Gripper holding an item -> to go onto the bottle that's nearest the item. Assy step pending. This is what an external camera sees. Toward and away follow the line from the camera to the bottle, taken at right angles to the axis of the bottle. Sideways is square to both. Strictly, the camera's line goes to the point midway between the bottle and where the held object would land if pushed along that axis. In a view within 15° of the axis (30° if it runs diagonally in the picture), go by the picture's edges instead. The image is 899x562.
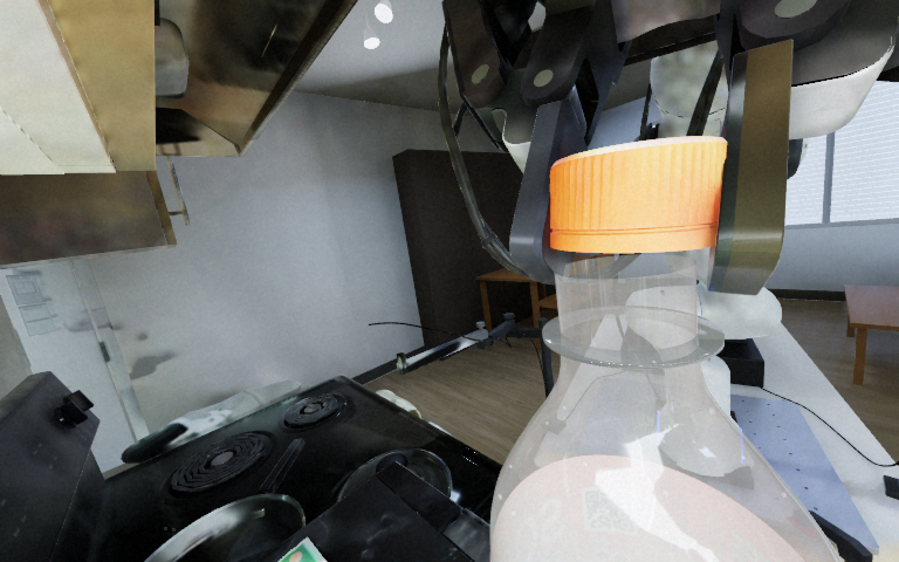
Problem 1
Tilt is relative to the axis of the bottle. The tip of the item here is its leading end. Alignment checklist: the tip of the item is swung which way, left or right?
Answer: left
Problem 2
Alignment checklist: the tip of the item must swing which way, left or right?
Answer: right
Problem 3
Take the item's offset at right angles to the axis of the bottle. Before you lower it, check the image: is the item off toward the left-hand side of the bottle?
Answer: No
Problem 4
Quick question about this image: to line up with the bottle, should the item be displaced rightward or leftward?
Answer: It should be displaced leftward.
